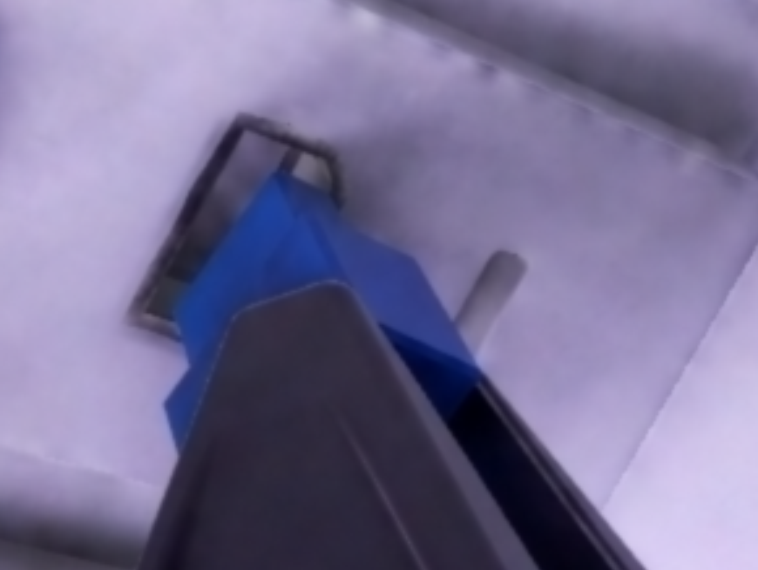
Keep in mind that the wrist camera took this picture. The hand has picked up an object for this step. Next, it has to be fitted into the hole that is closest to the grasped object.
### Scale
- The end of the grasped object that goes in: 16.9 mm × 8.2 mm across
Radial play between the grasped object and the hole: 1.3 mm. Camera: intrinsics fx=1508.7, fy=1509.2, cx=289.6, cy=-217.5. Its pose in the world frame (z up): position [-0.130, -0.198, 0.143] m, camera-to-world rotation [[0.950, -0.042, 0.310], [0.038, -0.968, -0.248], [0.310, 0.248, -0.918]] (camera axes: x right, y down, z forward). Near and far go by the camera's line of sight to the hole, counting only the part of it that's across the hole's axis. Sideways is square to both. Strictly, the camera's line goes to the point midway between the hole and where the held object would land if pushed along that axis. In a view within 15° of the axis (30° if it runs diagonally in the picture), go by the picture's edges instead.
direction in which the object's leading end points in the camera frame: [-0.27, -0.30, 0.92]
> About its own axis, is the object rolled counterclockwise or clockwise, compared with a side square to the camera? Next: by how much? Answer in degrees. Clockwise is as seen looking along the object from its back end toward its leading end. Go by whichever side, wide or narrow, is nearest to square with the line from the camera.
35.1° counterclockwise
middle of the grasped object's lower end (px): (258, 258)
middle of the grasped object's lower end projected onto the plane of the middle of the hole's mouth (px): (248, 239)
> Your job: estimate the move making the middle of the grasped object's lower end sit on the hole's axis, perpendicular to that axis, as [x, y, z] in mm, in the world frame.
[-0.1, 0.0, 0.0]
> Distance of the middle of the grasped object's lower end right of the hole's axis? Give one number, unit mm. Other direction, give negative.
0.1
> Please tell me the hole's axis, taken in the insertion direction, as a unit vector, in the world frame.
[0.00, 0.00, -1.00]
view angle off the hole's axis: 35.4°
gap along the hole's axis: 3.1 mm
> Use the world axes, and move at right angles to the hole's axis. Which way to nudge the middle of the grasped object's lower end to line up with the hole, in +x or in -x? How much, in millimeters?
0.1 mm -x
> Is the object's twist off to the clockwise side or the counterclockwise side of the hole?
clockwise
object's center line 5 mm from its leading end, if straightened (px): (274, 288)
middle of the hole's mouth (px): (246, 239)
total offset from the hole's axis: 0.1 mm
